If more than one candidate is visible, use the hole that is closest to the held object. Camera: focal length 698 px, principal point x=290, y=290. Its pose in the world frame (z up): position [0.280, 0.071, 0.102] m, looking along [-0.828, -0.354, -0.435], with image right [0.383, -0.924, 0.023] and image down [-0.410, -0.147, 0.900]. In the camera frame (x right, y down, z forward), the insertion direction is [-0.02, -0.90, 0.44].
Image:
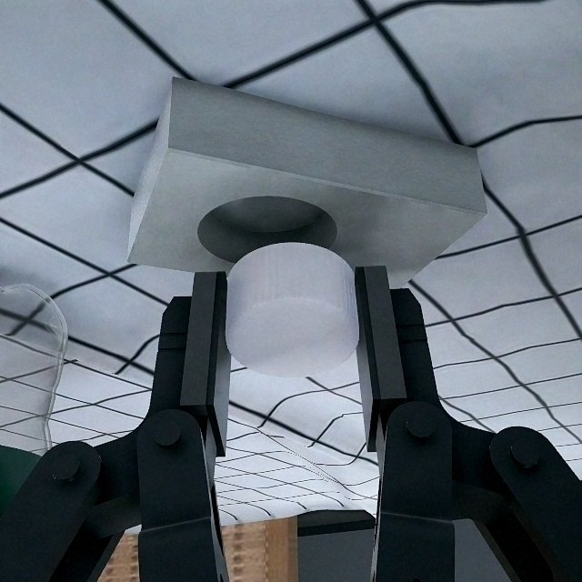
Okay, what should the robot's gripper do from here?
Swing the held object's tail end 15 deg to the far side, pivoting on its leading end. Move the held object 5.4 mm left and 12.7 mm to the near side. Then slide it straight in.
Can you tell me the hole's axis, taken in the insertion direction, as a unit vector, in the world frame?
[0.00, 0.00, -1.00]
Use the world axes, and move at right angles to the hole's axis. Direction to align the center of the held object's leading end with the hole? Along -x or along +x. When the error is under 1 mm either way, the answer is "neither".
+x
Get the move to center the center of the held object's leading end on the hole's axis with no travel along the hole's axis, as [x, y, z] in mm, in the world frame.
[9.8, 9.8, 0.0]
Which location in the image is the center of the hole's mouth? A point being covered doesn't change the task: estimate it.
x=267, y=234
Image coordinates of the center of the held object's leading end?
x=291, y=287
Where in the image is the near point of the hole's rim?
x=265, y=195
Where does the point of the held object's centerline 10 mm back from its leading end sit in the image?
x=291, y=319
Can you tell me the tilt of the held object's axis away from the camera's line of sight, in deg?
49
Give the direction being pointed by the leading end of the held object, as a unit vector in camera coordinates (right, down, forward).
[-0.02, -0.76, 0.65]
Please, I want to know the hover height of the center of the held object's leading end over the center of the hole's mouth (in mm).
7.3
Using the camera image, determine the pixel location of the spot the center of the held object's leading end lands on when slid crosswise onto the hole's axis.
x=267, y=262
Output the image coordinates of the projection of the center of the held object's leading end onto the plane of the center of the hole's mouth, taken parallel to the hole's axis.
x=290, y=260
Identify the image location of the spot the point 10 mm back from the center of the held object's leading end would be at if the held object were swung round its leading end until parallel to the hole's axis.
x=292, y=324
